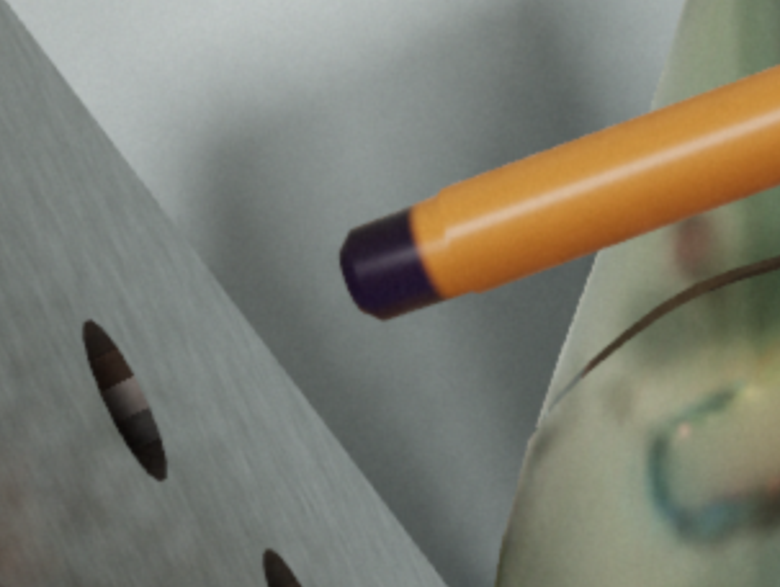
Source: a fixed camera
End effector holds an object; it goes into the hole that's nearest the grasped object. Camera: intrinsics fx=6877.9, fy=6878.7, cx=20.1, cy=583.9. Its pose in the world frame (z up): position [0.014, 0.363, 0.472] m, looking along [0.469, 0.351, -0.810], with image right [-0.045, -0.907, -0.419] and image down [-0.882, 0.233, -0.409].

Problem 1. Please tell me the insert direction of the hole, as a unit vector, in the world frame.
[-0.21, 0.98, 0.00]

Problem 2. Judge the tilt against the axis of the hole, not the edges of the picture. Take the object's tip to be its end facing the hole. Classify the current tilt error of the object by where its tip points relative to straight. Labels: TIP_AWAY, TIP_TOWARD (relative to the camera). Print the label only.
TIP_AWAY

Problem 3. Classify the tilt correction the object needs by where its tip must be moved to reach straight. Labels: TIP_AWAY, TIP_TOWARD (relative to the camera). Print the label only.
TIP_TOWARD

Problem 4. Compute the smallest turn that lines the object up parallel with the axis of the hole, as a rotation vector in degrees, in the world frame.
[-1, 0, 6]

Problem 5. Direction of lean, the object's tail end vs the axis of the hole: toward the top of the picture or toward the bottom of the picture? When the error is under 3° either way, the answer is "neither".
down

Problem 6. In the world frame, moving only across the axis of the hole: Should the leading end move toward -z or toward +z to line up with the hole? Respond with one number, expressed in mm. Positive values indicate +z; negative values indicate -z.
-1
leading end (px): x=352, y=280
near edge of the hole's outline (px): x=107, y=409
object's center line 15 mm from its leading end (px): x=560, y=204
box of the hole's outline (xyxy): [83, 320, 166, 480]
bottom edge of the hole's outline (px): x=163, y=481

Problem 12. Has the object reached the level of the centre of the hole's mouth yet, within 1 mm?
no
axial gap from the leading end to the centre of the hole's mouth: 18 mm
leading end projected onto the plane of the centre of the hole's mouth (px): x=119, y=391
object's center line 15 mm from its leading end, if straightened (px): x=554, y=184
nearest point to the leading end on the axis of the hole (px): x=358, y=289
